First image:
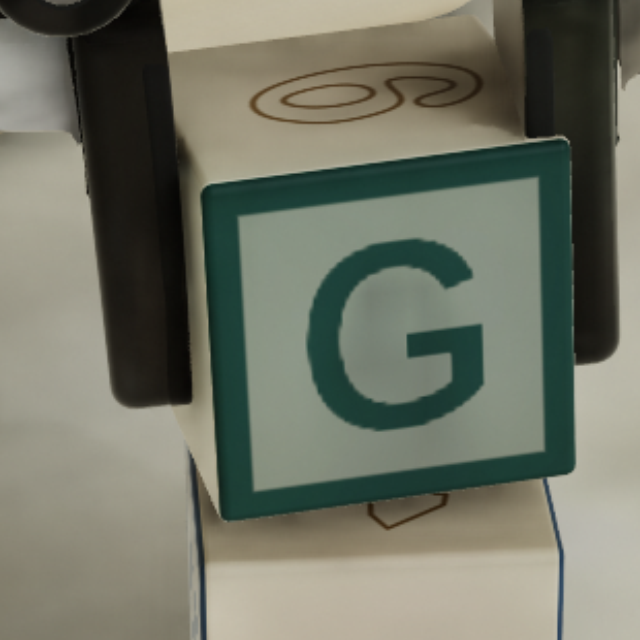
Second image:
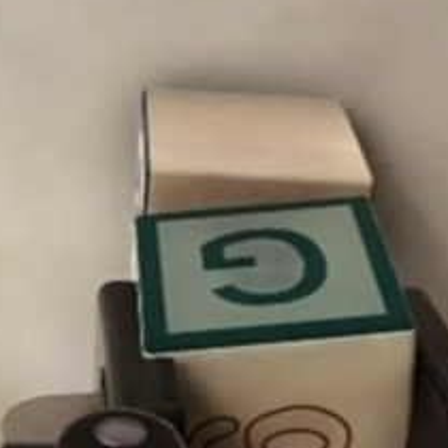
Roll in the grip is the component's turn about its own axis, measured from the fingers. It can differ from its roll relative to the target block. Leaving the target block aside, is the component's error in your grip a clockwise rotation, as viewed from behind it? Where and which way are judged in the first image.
No
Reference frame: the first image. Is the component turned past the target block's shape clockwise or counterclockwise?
counterclockwise
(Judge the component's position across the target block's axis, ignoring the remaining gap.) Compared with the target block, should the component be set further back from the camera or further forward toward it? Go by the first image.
Further forward
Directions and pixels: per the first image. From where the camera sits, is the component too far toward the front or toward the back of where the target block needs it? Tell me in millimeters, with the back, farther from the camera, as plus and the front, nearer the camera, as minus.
+1.9 mm
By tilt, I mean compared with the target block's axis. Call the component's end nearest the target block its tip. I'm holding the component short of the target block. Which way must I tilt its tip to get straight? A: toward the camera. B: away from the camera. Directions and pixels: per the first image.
B
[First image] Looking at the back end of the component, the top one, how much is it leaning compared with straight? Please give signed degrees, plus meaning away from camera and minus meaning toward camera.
+4°
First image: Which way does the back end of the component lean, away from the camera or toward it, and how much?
Away from the camera, 4 degrees.
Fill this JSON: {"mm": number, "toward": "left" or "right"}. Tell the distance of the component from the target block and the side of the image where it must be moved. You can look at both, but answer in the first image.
{"mm": 0.7, "toward": "right"}
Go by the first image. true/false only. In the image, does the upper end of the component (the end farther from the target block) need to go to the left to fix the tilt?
false
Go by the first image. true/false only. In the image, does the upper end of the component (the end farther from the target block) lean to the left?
true
